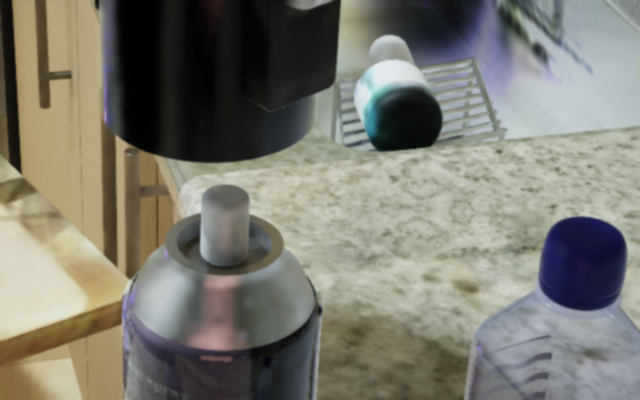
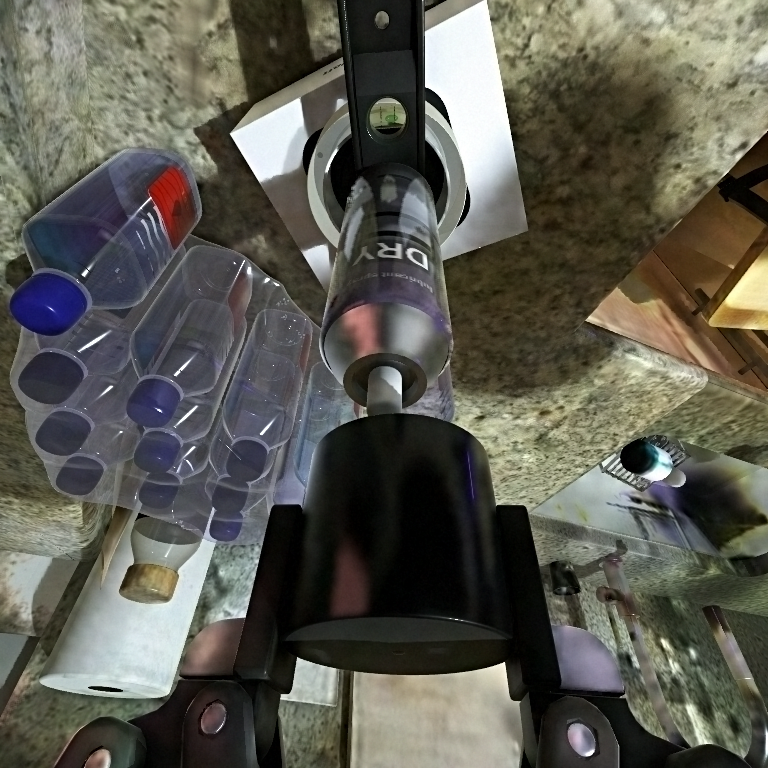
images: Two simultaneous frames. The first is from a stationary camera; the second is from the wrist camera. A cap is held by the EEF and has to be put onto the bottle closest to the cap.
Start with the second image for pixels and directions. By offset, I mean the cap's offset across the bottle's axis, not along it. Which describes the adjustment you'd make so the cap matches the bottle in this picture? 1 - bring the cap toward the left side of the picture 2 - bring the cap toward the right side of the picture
1
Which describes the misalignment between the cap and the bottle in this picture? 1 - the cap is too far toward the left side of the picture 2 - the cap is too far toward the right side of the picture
2
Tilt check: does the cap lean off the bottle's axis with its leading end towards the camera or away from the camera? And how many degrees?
Away, 1 deg
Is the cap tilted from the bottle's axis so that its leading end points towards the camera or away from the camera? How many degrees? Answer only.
Away, 1 deg
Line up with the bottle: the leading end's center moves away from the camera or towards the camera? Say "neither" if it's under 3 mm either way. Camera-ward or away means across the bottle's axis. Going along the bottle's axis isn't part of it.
neither
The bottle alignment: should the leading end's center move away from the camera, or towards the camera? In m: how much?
Away, 0.0016 m
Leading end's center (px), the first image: (210, 108)
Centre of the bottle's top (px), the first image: (225, 194)
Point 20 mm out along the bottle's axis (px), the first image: (227, 123)
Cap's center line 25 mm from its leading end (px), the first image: (211, 13)
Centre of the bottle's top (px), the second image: (384, 414)
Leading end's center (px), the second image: (399, 469)
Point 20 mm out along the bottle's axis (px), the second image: (382, 465)
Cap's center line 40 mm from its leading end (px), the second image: (398, 619)
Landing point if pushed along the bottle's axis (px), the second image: (399, 411)
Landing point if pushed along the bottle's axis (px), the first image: (208, 187)
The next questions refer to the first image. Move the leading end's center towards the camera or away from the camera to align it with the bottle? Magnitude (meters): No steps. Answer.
Towards, 0.0030 m
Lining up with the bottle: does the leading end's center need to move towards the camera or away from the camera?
Towards
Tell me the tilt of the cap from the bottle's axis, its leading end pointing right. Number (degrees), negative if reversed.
0
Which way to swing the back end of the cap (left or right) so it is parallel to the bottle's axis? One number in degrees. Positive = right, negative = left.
0
